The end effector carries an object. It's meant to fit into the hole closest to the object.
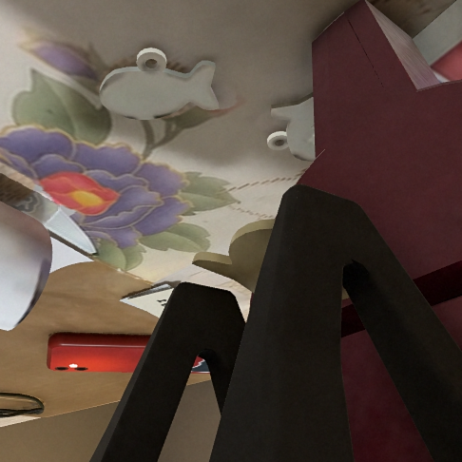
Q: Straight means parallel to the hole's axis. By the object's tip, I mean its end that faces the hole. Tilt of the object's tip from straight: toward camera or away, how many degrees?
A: Toward, 13.3°
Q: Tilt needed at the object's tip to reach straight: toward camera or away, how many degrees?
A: Away, 13.3°
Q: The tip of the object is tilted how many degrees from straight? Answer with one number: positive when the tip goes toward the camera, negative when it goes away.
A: +13.3°
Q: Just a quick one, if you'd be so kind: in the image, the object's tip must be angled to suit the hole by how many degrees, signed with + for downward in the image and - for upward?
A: -8.3°
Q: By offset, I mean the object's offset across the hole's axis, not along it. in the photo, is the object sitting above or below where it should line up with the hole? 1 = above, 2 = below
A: 2
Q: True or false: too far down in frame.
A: True
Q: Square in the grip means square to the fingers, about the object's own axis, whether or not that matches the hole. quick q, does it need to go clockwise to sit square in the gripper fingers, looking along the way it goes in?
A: no
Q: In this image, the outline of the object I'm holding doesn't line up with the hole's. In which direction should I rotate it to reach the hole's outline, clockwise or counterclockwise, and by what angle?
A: Counterclockwise, 13.9°.
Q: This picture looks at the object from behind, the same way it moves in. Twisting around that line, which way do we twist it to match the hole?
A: Counterclockwise.
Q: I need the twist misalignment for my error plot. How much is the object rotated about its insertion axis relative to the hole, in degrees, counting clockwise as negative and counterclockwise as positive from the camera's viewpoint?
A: -13.9°
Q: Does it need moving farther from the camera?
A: No.
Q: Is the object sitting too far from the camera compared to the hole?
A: Yes
